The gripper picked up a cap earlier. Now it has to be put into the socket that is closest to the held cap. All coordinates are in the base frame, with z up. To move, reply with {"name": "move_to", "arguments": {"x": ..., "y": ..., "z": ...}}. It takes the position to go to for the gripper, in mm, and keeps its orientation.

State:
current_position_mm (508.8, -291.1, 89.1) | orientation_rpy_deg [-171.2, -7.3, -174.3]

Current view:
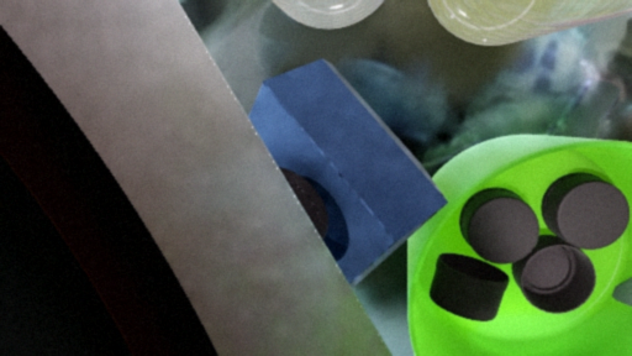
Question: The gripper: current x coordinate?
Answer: 508.8

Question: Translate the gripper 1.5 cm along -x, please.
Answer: {"name": "move_to", "arguments": {"x": 493.8, "y": -291.1, "z": 89.1}}
